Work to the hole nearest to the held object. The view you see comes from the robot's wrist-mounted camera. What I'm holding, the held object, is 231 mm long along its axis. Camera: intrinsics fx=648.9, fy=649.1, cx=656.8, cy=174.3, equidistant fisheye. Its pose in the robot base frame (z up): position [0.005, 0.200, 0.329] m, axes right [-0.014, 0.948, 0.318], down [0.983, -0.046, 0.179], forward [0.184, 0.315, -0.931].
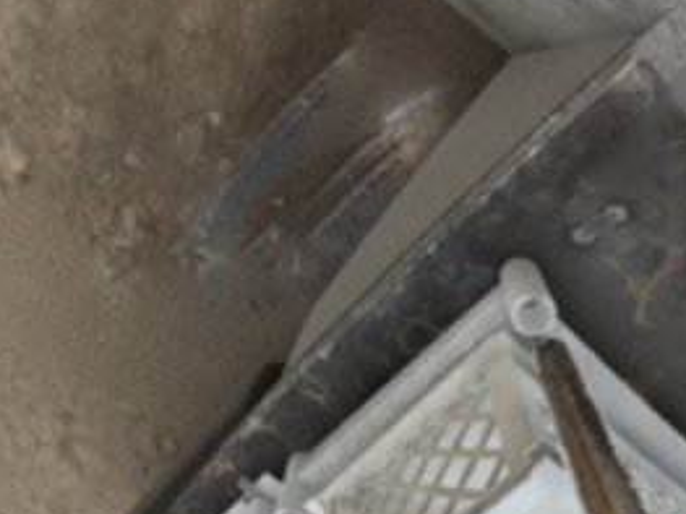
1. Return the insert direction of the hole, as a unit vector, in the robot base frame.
[0.00, 0.00, -1.00]
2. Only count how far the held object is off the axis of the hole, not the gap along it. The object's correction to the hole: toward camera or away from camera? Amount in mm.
Toward camera, 6.5 mm.
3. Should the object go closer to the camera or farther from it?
Closer
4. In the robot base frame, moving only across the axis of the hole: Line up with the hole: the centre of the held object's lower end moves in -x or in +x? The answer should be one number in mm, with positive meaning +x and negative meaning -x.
-6.1
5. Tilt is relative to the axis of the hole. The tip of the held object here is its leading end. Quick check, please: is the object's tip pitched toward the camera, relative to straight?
No
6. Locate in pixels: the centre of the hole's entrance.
(534, 315)
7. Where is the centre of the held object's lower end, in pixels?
(549, 355)
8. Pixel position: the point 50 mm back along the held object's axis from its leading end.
(572, 413)
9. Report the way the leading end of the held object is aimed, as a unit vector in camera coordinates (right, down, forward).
[-0.30, -0.13, 0.95]
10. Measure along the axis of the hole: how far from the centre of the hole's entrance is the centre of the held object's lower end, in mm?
Can't tell exactly at this size: probably 12 to 41 mm. A closer look would settle it.
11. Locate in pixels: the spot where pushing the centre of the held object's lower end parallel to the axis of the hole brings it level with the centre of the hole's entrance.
(539, 328)
